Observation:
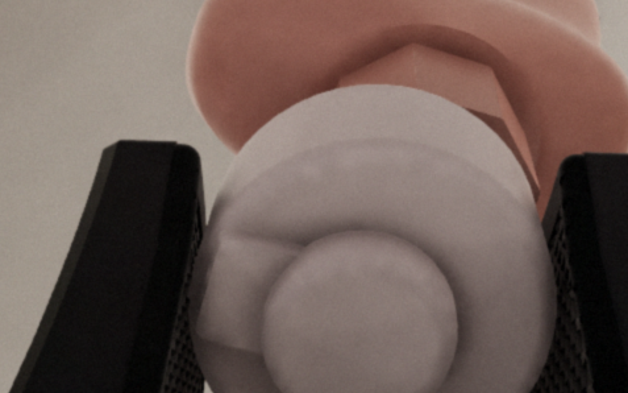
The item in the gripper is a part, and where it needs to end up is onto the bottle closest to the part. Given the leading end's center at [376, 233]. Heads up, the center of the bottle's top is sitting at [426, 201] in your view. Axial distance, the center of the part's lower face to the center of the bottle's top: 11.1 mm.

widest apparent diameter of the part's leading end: 324 px
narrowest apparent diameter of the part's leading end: 297 px
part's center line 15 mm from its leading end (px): [374, 323]
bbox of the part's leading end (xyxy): [213, 79, 536, 377]
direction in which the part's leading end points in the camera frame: [-0.08, -0.27, 0.96]
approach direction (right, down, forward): [-0.08, -0.32, 0.94]
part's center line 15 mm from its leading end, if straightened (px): [375, 334]
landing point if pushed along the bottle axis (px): [376, 175]

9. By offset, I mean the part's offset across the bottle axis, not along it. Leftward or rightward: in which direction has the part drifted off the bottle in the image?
Leftward

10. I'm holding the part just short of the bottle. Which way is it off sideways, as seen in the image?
Left.

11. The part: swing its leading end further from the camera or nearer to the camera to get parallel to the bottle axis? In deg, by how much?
nearer, 3.1°

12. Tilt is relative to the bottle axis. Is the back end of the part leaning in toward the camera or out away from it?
toward

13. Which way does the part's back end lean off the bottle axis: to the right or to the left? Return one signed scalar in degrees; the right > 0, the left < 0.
-0.1

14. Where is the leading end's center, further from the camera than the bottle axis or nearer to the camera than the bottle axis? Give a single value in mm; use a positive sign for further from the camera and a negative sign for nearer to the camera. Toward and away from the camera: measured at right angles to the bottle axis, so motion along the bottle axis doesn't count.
-2.6

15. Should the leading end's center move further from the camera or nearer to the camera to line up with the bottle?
further
